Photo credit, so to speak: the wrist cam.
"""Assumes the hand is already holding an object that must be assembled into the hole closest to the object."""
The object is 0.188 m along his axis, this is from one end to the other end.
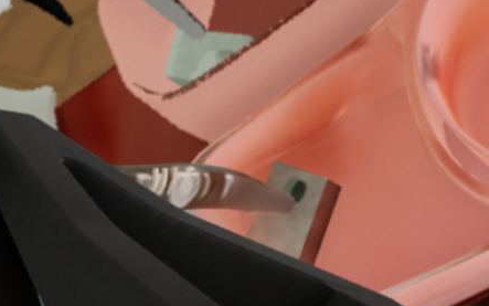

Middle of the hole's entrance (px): (294, 189)
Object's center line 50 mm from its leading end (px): (241, 200)
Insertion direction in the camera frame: [0.41, 0.24, 0.88]
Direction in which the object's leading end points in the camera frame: [0.39, 0.17, 0.91]
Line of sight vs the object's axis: 16°
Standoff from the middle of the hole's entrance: 0.0186 m
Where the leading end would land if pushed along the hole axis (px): (299, 207)
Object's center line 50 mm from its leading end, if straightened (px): (237, 187)
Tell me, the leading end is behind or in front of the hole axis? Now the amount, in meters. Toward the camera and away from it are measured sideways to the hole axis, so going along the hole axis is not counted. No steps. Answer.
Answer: In front, 0.0045 m
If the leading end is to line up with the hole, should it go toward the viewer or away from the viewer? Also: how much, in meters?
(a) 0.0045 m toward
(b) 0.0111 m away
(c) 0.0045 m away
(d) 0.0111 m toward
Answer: c
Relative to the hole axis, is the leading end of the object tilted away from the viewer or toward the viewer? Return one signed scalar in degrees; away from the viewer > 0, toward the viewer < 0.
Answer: 3
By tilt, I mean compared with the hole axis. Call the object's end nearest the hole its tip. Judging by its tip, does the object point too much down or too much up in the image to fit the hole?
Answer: up
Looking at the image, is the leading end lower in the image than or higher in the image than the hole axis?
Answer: Lower
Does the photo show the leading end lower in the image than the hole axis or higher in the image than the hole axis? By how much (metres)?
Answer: Lower, 0.0065 m
